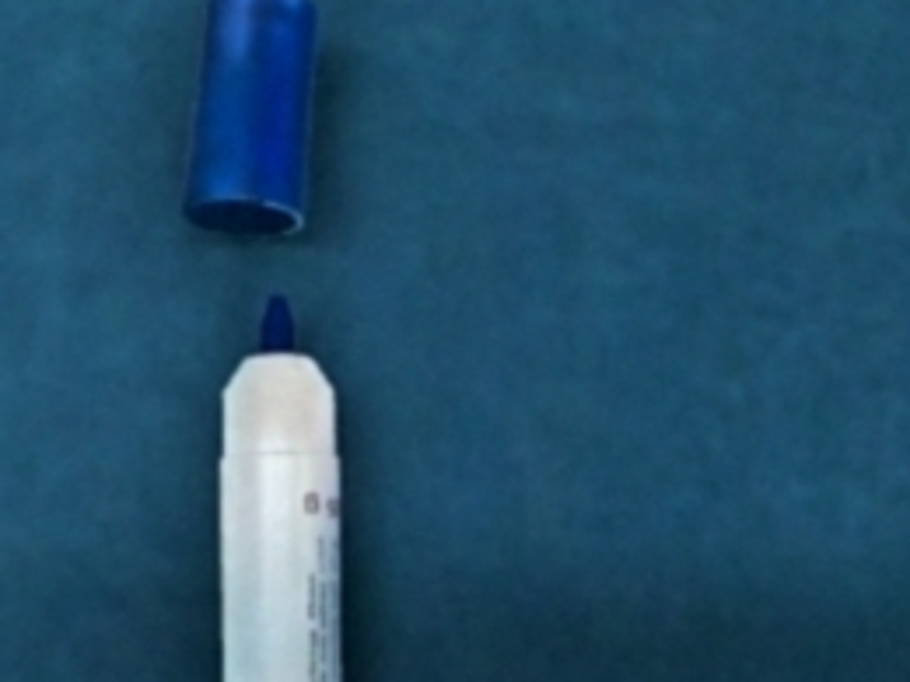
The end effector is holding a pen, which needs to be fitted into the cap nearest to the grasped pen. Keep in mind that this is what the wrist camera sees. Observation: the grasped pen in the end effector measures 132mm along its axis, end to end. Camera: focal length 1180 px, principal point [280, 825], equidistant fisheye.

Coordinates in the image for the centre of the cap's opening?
[241, 219]

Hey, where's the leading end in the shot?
[277, 296]

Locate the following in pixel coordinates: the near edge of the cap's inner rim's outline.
[242, 201]

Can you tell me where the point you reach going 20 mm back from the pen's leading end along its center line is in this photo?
[279, 457]

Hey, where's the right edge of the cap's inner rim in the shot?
[298, 223]

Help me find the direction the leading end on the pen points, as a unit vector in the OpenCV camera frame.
[-0.01, -0.98, -0.21]

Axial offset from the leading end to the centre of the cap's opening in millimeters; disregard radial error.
10.0 mm

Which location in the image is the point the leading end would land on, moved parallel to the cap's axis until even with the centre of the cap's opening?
[284, 220]

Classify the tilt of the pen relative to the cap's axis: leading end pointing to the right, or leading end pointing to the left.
Left
